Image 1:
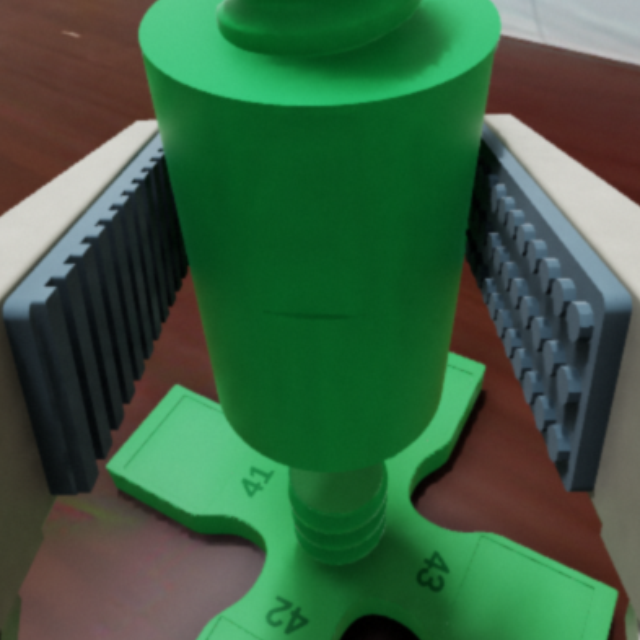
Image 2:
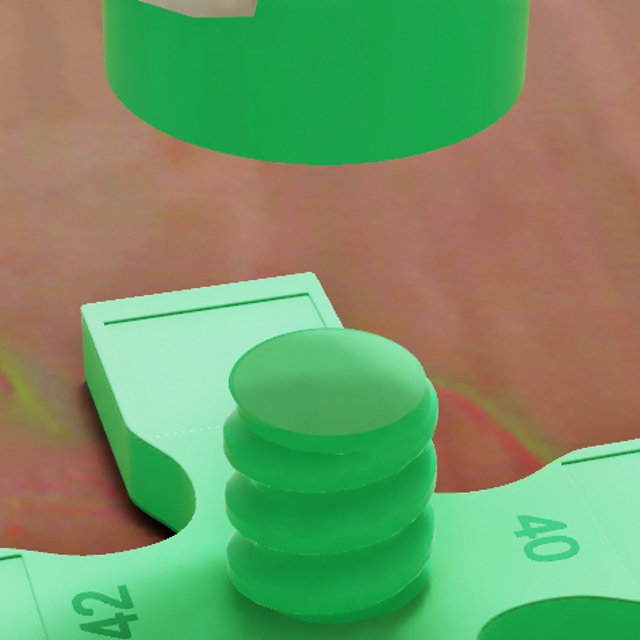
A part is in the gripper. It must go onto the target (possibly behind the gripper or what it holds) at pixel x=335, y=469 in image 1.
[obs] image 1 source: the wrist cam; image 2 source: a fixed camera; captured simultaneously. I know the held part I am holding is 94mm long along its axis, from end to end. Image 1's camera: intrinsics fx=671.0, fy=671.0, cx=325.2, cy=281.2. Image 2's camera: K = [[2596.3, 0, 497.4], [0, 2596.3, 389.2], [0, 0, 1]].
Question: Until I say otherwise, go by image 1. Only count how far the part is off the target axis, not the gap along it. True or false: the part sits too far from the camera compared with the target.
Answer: False
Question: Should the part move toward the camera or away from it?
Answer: away
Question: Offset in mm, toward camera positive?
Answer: 1.9 mm
